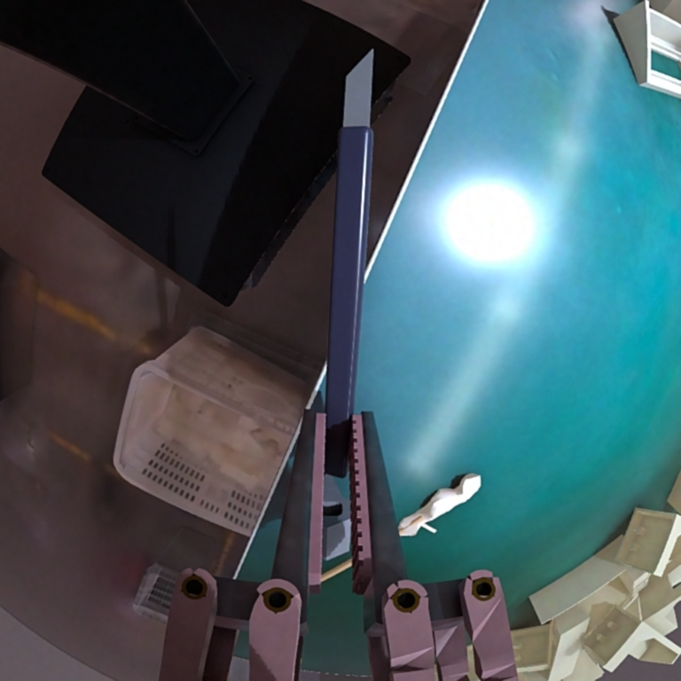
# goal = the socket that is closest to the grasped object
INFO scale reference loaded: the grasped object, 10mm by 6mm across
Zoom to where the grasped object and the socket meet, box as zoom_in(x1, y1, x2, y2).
zoom_in(260, 400, 420, 560)
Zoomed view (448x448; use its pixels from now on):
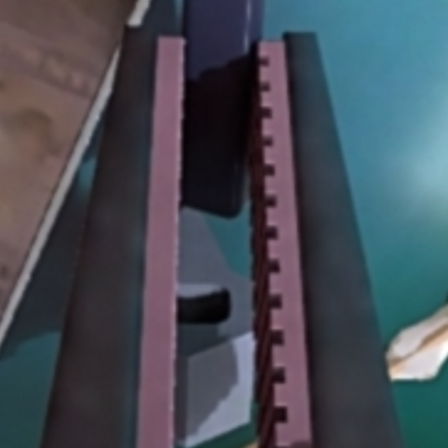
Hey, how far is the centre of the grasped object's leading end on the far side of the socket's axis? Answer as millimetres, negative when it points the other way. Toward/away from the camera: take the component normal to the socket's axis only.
0
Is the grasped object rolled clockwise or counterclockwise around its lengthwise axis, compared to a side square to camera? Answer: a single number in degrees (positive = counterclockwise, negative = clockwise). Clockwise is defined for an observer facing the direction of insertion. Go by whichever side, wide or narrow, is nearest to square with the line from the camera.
-19
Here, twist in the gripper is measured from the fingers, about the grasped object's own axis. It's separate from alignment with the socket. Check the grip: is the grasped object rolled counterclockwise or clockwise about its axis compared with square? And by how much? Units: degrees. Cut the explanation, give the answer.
22 degrees clockwise
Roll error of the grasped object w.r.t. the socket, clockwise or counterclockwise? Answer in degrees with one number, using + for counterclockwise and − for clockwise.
-21
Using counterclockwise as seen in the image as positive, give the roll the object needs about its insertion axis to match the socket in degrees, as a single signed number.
21
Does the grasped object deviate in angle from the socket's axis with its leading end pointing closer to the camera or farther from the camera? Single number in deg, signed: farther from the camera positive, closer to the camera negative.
2
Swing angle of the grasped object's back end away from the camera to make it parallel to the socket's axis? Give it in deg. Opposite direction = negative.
2
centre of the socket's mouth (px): (188, 303)
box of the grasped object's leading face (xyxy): [174, 188, 246, 225]
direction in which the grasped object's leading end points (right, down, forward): [-0.06, 0.95, 0.32]
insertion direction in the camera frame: [-0.03, 0.96, 0.29]
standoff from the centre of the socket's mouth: 20 mm
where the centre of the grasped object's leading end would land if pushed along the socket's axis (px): (207, 304)
